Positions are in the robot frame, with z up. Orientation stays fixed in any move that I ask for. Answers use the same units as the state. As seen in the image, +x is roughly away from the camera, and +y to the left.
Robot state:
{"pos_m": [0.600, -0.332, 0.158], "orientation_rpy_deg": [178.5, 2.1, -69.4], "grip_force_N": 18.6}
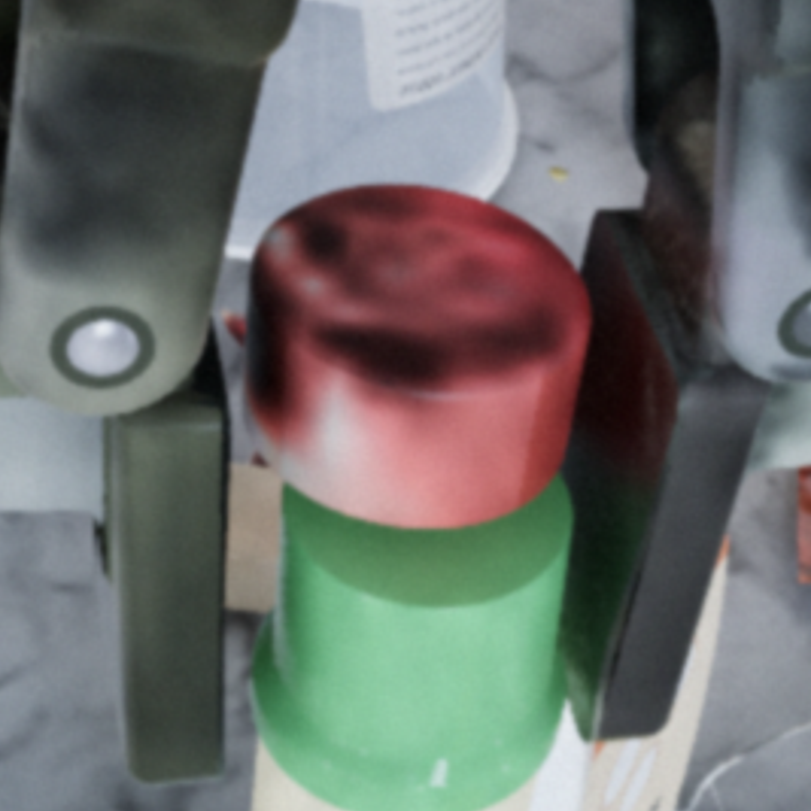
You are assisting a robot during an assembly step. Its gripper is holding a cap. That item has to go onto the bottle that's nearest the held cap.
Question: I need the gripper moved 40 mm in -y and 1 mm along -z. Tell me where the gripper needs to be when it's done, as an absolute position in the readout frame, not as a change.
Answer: [0.600, -0.372, 0.157]
